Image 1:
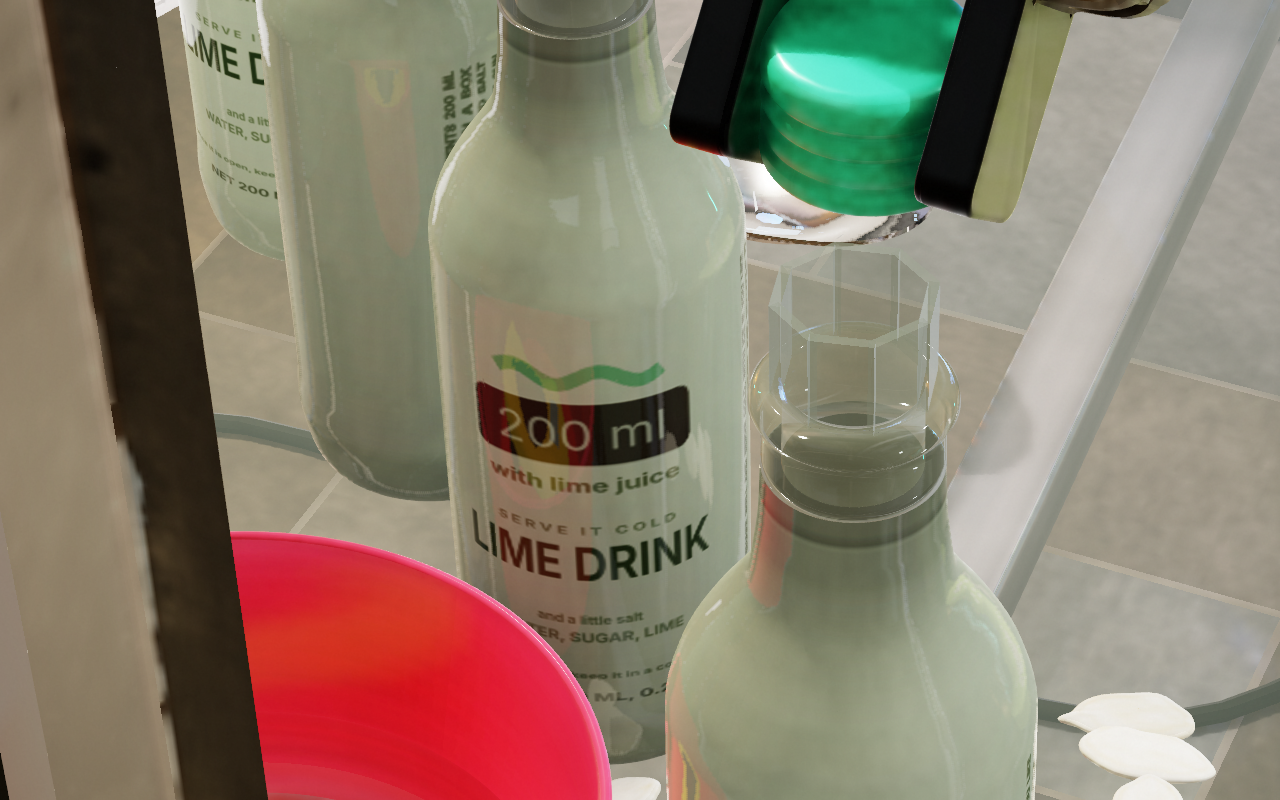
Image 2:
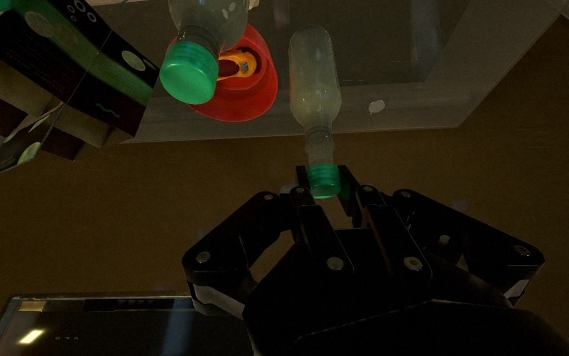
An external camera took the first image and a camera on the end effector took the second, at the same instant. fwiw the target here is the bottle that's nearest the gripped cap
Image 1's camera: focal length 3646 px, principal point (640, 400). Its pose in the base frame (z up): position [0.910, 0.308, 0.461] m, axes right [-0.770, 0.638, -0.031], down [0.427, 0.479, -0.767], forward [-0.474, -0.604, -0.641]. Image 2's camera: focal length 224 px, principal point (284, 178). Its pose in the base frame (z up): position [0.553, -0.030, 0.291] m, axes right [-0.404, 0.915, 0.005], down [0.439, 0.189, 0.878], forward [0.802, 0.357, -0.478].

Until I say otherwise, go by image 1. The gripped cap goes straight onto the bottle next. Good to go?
Not yet. Swing the gripped cap's rear end 2 degrees away from the viewer, pivoting on its leading end. Move the gripped cap 1.6 mm to the left and 10.5 mm toward the viewer. Then guide it straight on.

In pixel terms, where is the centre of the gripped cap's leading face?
(869, 151)

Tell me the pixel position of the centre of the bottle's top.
(854, 293)

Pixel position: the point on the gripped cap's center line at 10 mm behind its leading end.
(871, 83)

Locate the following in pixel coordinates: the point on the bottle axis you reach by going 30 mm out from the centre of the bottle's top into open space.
(856, 84)

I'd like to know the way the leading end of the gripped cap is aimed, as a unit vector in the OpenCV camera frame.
[0.02, 0.74, 0.67]

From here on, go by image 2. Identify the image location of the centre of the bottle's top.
(321, 163)

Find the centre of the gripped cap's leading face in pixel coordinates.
(321, 171)

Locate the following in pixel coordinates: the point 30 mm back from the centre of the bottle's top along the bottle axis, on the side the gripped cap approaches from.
(324, 198)

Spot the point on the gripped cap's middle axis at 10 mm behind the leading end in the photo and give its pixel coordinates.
(322, 183)

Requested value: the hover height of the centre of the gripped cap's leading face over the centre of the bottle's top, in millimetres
13.0

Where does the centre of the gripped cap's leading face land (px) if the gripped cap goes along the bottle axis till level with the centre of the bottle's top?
(319, 156)

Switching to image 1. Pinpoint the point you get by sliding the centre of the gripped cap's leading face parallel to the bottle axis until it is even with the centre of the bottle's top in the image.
(868, 239)

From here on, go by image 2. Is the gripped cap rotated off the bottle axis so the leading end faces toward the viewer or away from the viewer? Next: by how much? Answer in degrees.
2 degrees toward

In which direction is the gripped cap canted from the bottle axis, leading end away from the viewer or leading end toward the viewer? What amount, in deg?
2 degrees toward
